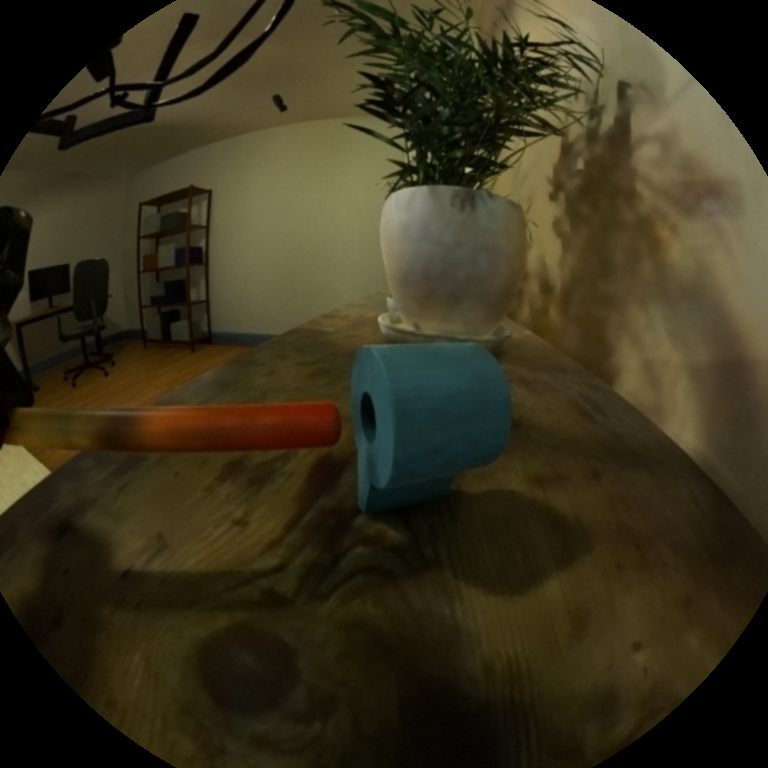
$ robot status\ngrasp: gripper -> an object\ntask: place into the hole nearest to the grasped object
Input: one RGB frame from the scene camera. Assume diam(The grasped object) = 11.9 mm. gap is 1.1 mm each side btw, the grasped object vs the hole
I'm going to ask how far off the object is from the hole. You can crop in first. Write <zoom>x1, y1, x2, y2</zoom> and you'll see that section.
<zoom>190, 290, 430, 530</zoom>
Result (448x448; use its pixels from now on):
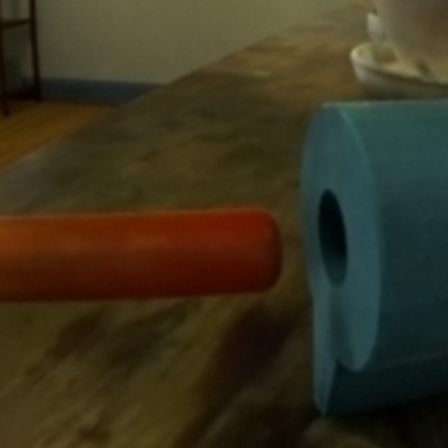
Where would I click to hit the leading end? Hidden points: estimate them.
(278, 249)
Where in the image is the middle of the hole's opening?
(331, 239)
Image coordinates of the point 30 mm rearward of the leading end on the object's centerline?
(67, 258)
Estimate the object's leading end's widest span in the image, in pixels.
77 px
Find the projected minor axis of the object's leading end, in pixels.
15 px
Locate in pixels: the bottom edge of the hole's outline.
(337, 289)
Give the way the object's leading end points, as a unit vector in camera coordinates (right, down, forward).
[0.94, -0.03, 0.34]
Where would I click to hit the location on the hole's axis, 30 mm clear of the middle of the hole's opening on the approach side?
(114, 259)
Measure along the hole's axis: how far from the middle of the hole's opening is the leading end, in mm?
7.1 mm
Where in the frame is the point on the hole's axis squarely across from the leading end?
(282, 244)
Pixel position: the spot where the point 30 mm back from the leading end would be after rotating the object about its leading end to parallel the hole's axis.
(68, 268)
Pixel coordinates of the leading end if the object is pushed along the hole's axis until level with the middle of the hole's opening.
(326, 244)
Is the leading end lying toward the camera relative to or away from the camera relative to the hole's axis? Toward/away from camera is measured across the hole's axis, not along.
away
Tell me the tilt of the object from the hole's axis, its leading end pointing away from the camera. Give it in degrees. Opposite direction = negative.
+1
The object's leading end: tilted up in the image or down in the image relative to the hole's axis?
down
